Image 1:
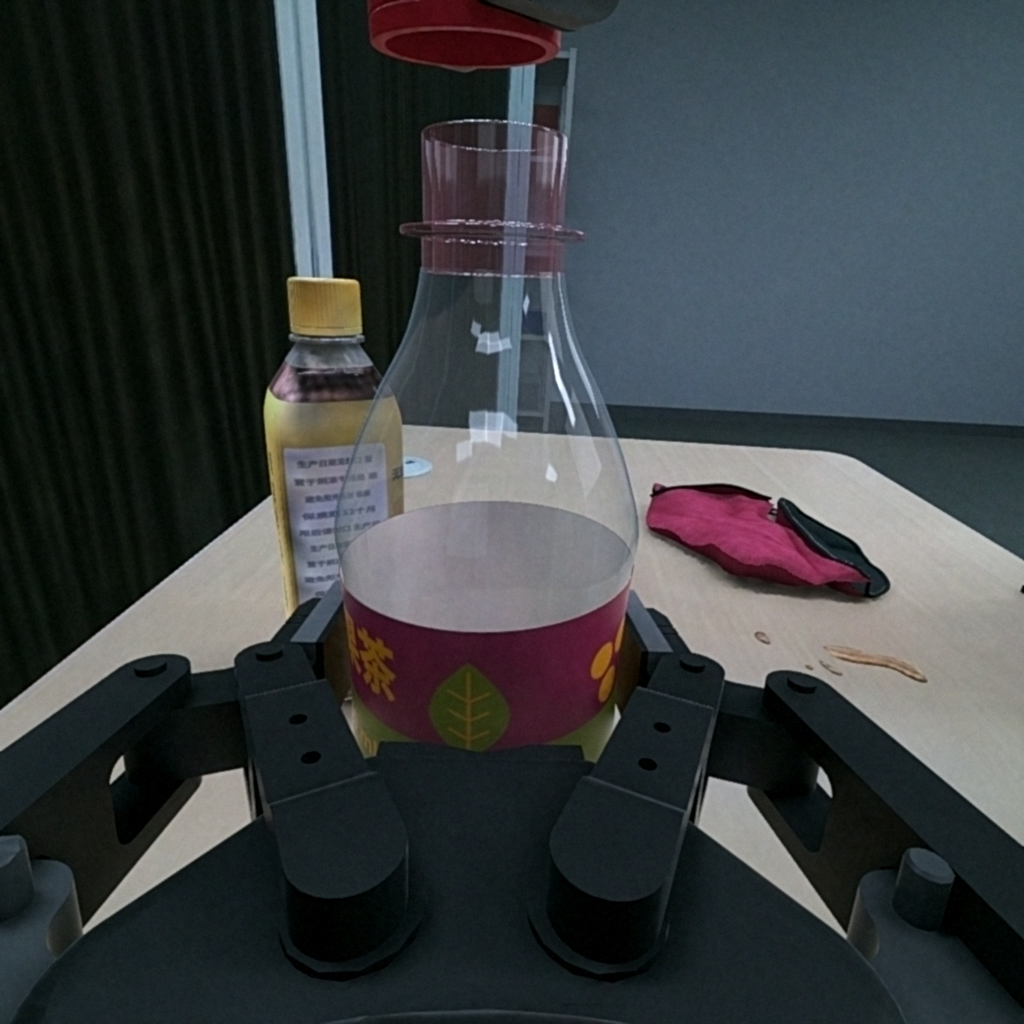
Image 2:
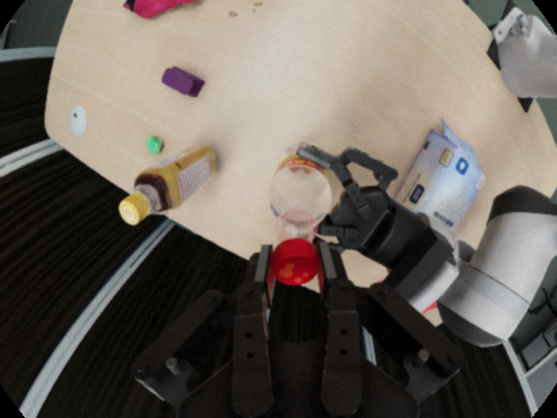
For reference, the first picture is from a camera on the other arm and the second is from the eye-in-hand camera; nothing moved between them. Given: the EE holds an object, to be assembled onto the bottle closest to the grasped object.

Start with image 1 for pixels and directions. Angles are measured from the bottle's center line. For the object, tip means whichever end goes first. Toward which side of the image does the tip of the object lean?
Right

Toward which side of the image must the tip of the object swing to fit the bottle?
Left

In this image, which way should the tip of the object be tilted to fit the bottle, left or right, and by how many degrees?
Left, 1.7 degrees

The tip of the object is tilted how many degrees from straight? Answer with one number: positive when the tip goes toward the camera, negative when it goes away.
-6.0°

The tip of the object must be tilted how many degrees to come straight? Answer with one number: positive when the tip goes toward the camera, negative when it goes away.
+6.0°

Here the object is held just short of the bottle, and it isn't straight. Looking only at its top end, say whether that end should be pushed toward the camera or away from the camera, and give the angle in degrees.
Away from the camera, 6.0°

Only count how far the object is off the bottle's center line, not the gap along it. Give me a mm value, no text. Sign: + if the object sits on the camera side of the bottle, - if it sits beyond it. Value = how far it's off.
2.4

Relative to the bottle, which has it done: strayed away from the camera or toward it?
toward

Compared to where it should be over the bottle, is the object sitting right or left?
left

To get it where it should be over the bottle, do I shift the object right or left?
right
